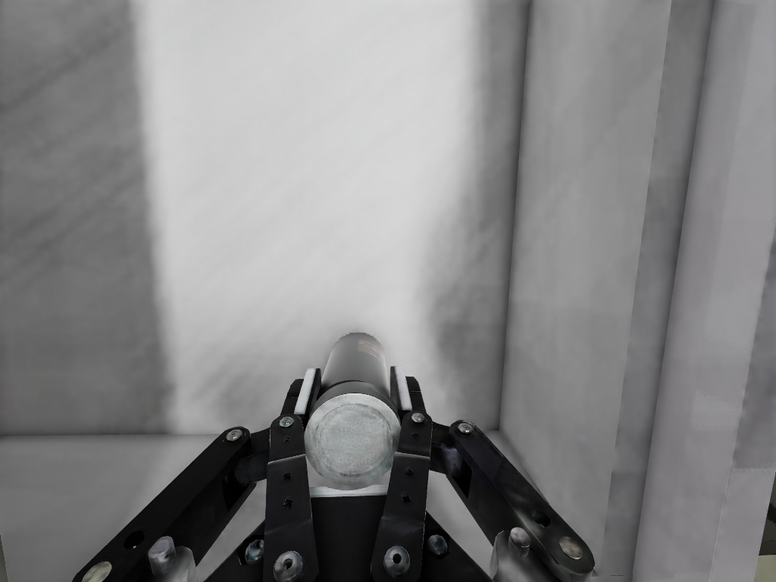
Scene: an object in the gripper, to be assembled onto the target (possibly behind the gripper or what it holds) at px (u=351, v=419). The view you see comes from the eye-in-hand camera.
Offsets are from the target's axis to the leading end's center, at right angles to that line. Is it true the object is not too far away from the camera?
Yes
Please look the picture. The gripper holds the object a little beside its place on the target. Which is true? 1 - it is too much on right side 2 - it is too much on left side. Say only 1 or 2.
1
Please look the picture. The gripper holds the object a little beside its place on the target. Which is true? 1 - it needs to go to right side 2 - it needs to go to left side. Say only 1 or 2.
2
